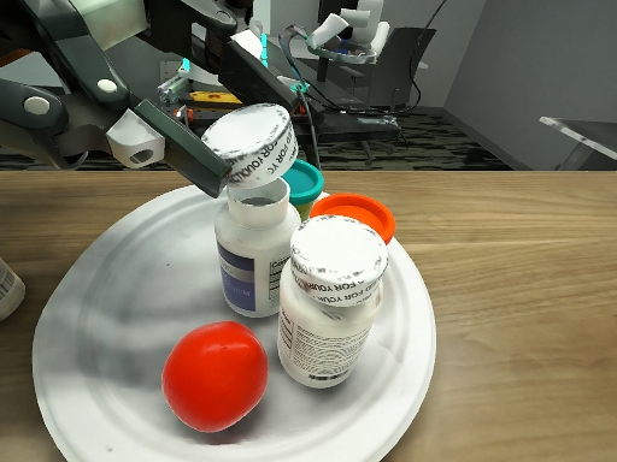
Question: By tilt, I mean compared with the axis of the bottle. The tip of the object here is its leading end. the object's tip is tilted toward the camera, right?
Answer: no
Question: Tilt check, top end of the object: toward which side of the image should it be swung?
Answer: Right
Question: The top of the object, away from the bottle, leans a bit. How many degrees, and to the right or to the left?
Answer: 21° to the left
